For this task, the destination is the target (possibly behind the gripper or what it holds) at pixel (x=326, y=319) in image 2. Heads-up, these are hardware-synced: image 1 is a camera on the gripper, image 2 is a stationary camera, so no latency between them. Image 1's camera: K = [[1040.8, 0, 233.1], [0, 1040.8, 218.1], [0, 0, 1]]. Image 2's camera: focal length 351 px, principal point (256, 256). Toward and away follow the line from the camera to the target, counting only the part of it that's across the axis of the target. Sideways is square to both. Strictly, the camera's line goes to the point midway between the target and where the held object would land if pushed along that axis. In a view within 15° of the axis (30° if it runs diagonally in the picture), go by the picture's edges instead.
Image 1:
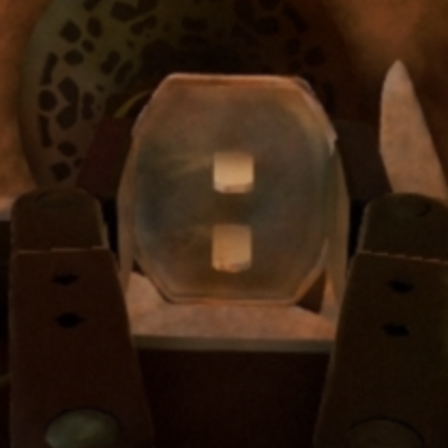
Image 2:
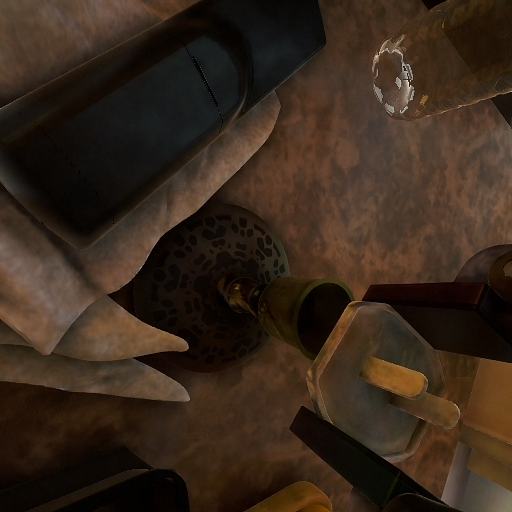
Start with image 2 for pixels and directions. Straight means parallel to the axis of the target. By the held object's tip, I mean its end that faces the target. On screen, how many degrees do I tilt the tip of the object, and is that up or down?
2.2°, up

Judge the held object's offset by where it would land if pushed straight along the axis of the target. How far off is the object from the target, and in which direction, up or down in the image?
11.7 mm down

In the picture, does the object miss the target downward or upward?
It misses downward in the picture.

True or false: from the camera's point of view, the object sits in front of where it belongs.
True

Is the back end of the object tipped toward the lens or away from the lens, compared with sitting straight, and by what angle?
Toward the lens, 7.5°
